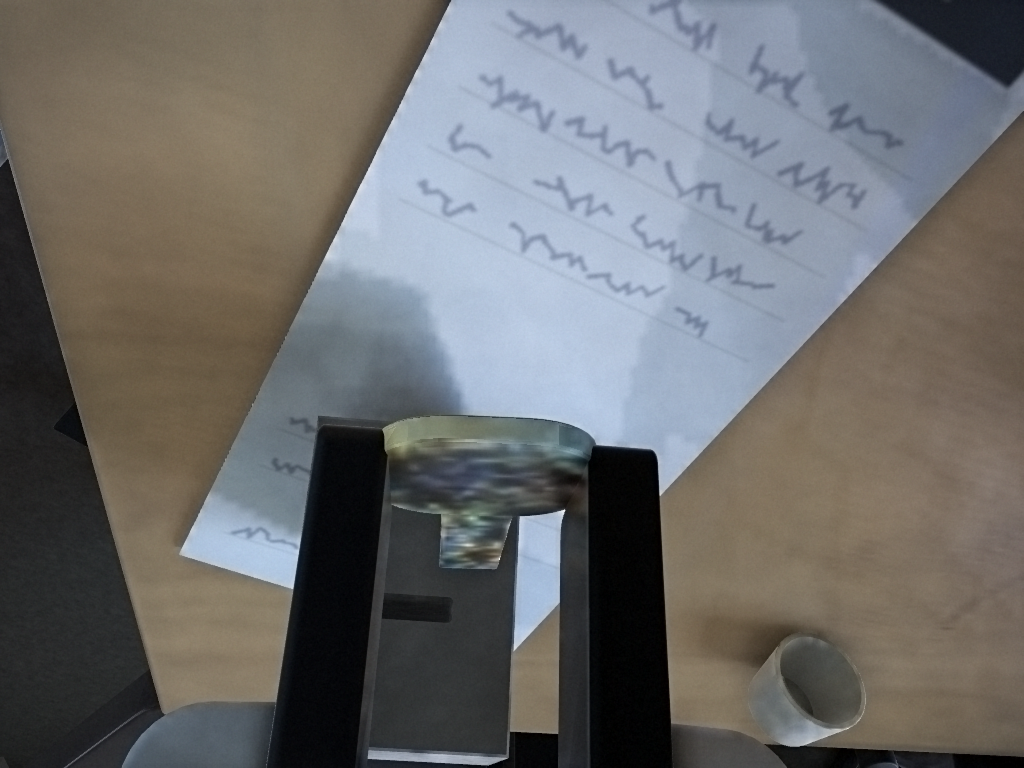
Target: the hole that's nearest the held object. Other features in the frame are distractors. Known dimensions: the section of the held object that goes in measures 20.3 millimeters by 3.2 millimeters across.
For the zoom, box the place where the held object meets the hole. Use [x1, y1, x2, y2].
[280, 320, 700, 740]
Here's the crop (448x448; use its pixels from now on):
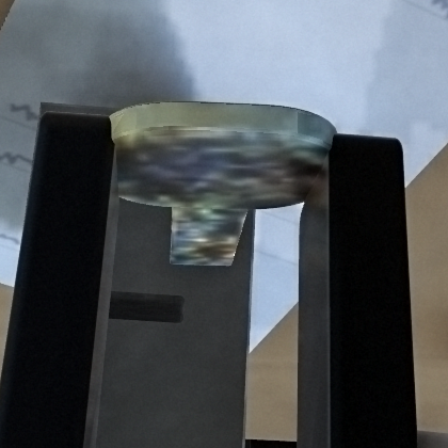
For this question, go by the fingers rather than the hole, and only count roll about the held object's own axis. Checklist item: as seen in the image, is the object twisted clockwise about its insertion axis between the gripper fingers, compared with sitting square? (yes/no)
No
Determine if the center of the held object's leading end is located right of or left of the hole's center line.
Right
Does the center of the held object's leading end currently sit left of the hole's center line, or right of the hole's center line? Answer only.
Right
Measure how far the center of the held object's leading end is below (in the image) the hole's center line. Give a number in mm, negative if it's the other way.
-2.4
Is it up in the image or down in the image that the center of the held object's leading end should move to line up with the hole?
Down
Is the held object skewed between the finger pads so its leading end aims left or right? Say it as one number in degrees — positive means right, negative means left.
0
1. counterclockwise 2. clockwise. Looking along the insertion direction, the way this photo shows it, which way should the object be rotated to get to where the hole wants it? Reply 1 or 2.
2
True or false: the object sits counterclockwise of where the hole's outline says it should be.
True.
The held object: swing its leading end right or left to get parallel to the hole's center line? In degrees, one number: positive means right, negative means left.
-1
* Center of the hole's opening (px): (117, 305)
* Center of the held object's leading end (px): (201, 254)
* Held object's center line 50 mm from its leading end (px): (224, 130)
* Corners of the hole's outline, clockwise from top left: (51, 287), (185, 295), (183, 323), (47, 314)
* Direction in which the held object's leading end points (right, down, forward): [-0.09, 0.40, 0.91]
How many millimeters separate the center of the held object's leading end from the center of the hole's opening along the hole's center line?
Hard to tell when looking along the axis: roughly 18 to 35 mm. A look from the side would help.
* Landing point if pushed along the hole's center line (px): (192, 291)
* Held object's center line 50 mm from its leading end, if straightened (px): (229, 130)
